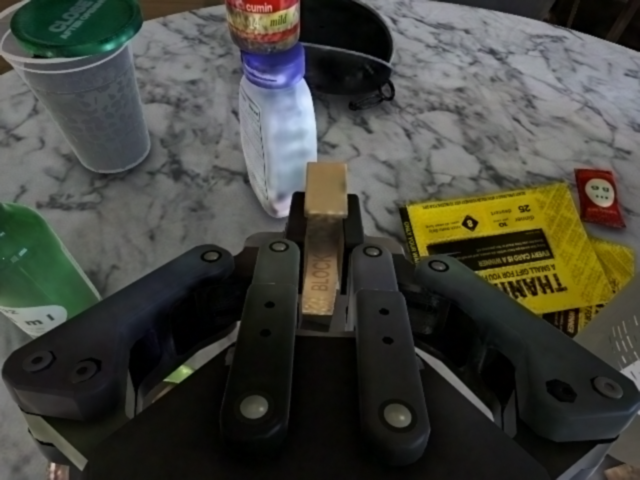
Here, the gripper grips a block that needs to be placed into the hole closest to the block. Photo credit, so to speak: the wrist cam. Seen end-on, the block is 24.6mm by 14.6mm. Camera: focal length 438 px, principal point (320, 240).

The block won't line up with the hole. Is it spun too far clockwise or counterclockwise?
It's spun 12.7° too far counterclockwise.
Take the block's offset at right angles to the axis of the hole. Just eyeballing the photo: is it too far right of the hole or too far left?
It's too far right.
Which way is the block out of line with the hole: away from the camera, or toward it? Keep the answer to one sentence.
It is out of line toward the camera.
